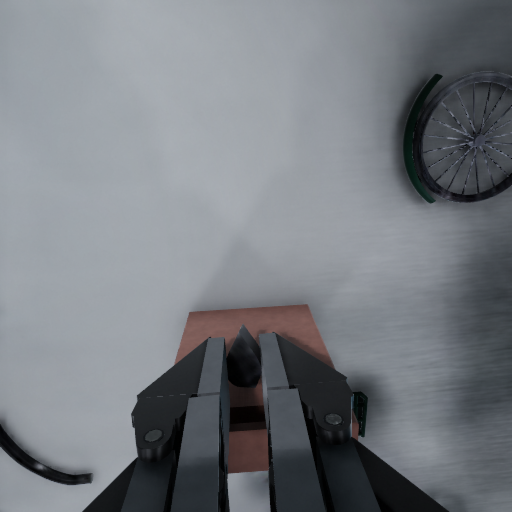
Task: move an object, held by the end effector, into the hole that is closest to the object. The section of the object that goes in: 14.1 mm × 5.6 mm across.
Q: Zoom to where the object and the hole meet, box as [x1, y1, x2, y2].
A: [140, 290, 320, 470]
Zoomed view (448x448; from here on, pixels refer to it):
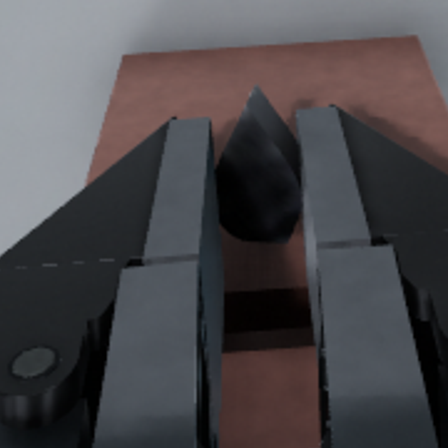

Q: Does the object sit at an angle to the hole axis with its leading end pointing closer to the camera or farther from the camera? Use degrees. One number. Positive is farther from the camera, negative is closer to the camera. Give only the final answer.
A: 5

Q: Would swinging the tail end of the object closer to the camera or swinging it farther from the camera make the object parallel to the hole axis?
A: Farther

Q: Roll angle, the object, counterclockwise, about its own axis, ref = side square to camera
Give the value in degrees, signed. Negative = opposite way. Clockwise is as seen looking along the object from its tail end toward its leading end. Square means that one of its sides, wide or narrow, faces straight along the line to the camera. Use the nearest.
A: -17

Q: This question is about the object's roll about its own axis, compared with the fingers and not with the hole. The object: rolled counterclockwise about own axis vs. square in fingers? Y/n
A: No

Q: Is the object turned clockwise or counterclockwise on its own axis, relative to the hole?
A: Clockwise

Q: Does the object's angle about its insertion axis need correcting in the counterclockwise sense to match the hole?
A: Yes.

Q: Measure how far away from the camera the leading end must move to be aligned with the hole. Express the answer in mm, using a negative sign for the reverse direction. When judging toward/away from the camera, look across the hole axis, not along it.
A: -9.2

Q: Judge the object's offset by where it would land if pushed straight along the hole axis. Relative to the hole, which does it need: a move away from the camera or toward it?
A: toward
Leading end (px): x=262, y=230
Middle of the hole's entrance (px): x=266, y=309
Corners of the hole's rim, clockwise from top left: x=210, y=293, x=320, y=285, x=325, y=326, x=207, y=334
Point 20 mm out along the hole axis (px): x=258, y=193
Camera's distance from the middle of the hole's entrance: 14.2 cm
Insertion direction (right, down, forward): [0.05, 0.95, 0.31]
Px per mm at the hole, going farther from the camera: 5.0
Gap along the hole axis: 6.6 mm
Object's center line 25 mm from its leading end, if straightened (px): x=252, y=86
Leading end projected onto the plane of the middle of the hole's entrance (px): x=264, y=266
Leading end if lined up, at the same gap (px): x=263, y=272
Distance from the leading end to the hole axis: 9.3 mm
